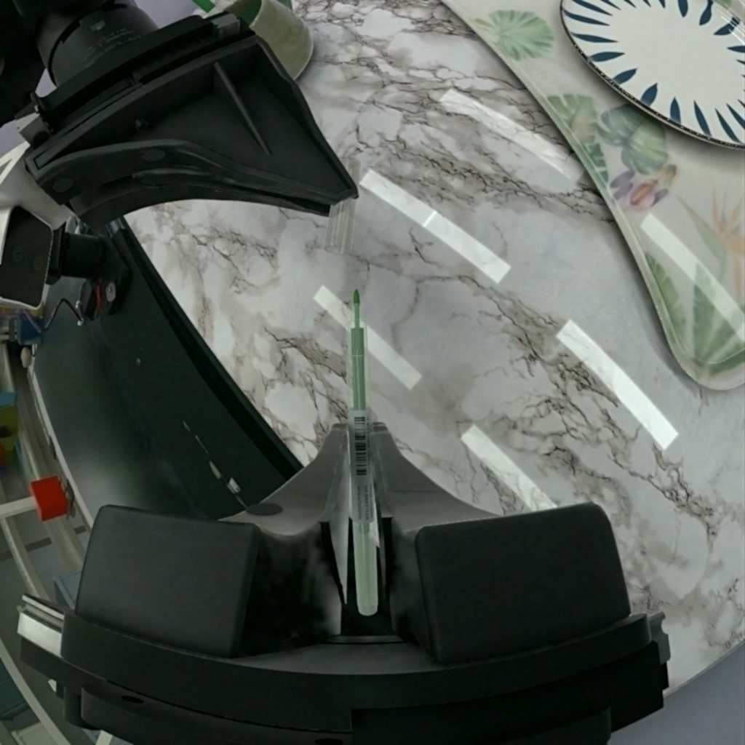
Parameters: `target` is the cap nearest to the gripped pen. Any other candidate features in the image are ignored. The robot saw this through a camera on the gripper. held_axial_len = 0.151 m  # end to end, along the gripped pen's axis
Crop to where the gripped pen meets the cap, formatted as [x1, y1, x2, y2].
[280, 200, 430, 350]
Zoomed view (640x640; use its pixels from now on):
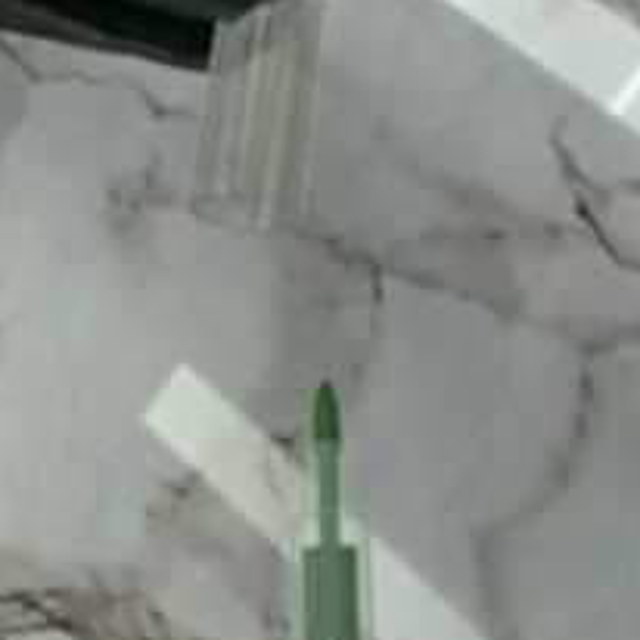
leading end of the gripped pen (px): [325, 379]
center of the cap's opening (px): [243, 214]
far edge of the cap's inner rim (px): [243, 229]
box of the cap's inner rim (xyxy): [196, 198, 290, 229]
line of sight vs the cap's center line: 71 degrees
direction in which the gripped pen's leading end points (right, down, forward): [-0.03, -1.00, -0.06]
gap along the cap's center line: 12.4 mm
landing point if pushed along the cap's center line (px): [339, 255]
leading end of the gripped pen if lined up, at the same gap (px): [226, 345]

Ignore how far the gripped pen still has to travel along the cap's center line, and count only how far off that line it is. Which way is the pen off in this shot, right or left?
It's off to the right.

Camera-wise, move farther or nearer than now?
Nearer

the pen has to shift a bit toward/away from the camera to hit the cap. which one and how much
toward, 8.9 mm
